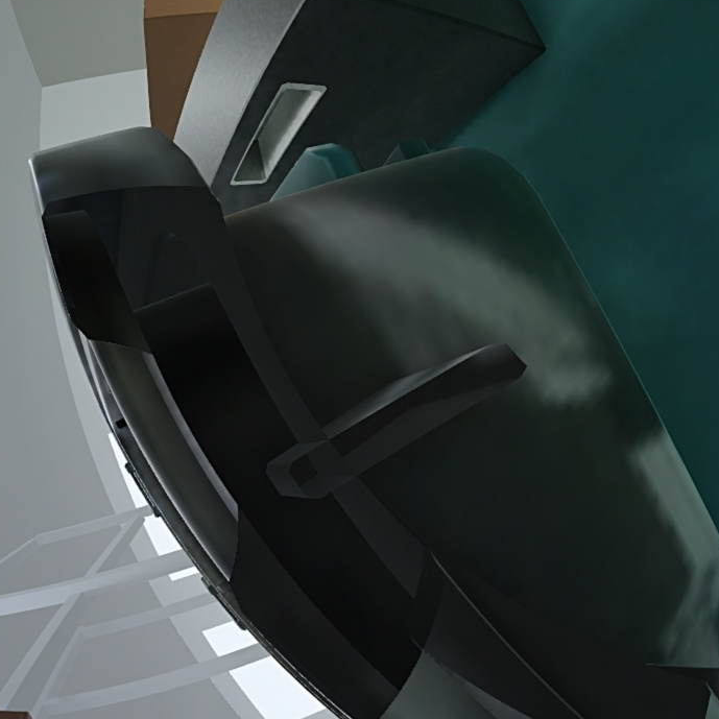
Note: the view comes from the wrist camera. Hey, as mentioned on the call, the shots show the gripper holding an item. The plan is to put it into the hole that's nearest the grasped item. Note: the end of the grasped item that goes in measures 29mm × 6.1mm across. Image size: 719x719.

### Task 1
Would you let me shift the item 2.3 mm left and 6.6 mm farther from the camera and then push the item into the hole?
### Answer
Not yet. Swing the item's back end 10° left and 6° closer to the camera, pivoting on its leading end. Then make that move, and guide it straight in.
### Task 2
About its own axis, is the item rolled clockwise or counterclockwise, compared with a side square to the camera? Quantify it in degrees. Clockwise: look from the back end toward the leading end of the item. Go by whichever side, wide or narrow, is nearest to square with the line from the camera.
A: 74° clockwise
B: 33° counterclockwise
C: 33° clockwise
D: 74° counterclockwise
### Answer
C
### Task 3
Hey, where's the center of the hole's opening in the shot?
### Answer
(271, 140)
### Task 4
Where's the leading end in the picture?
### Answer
(294, 179)
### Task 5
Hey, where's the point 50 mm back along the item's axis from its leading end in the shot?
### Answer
(438, 440)
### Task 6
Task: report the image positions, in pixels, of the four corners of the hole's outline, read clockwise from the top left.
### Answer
(282, 88), (323, 91), (265, 179), (232, 181)
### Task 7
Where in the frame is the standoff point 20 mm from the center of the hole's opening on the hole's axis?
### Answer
(295, 235)
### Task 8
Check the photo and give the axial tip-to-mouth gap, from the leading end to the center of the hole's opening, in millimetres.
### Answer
12.7 mm
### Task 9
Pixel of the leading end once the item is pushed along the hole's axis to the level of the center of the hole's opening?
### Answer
(279, 118)
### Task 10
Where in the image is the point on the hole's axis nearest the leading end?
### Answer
(285, 198)
